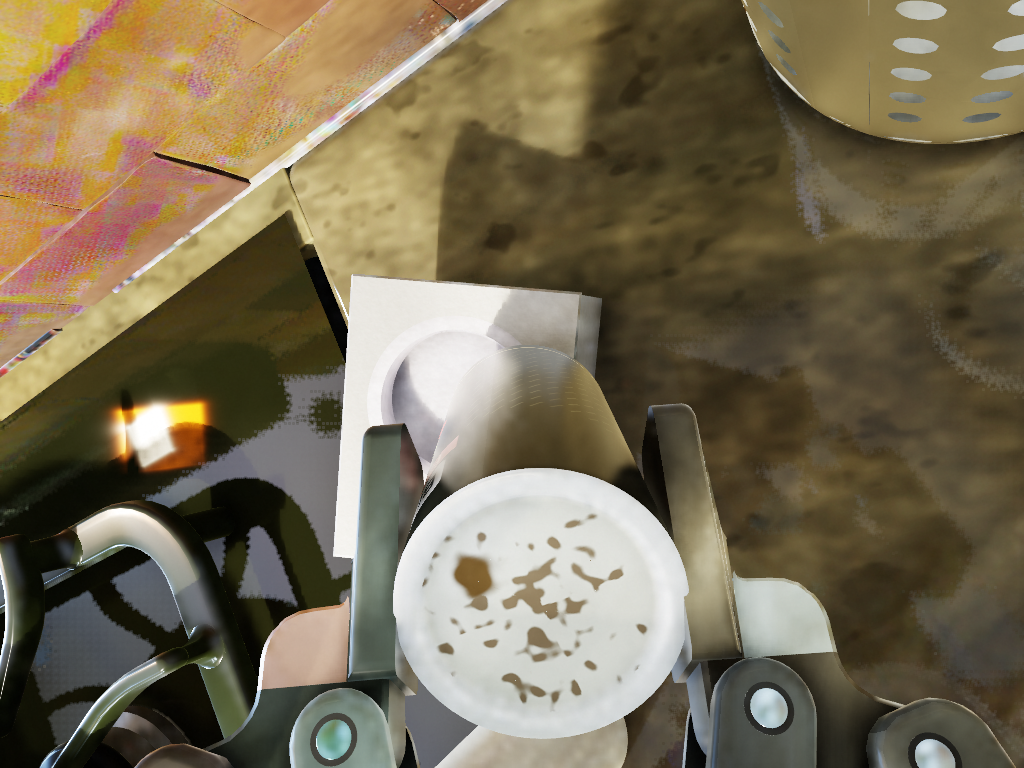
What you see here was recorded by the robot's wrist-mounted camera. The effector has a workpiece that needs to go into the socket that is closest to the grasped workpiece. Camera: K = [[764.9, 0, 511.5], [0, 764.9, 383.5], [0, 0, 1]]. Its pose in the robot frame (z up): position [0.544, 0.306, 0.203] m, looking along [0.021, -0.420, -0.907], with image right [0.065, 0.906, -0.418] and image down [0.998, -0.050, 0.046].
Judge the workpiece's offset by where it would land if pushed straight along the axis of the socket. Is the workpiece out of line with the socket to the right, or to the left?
right
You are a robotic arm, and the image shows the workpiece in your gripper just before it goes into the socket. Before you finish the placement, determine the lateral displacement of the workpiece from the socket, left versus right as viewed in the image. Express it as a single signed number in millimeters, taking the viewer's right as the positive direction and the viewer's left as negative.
+19.5 mm
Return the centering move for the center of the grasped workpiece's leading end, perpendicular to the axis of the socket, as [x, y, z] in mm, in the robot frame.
[-4.1, -18.0, 6.7]
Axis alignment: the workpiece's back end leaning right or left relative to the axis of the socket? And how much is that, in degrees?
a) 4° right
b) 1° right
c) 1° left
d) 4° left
a
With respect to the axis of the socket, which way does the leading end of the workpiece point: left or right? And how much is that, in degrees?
4° left
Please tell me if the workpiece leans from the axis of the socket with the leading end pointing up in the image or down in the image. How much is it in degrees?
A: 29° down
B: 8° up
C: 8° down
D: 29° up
B
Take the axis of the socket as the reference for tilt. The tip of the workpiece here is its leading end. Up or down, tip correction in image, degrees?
Down 8°
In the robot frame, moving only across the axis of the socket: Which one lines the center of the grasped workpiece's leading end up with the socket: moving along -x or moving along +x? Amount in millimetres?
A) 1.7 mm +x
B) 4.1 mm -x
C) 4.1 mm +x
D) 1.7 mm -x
B
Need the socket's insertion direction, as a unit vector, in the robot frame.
[-0.06, -0.34, -0.94]
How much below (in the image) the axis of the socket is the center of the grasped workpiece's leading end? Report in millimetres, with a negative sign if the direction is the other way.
2.7
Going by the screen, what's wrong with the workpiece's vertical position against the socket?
It's low
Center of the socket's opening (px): (456, 406)
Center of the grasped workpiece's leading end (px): (528, 421)
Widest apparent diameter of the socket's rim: 154 px
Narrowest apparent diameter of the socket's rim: 149 px
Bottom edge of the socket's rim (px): (456, 482)
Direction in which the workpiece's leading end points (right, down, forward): [0.01, -0.23, 0.97]
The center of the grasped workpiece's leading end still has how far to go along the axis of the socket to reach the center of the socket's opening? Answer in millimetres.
Can't tell exactly when looking along the axis: roughly 0 to 12 mm. A look from the side would settle it.
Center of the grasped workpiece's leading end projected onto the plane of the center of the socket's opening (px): (530, 417)
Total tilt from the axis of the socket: 9°
